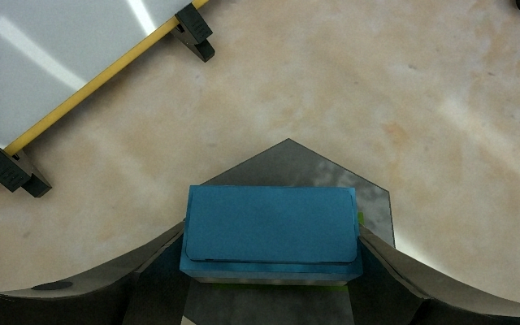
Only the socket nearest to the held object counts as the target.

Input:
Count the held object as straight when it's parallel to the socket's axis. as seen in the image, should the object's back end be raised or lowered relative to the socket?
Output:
it should be lowered.
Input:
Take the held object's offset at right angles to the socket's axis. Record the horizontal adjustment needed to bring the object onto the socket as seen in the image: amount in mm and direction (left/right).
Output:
9 mm right
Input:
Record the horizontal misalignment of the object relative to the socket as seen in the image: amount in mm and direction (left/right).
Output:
9 mm left
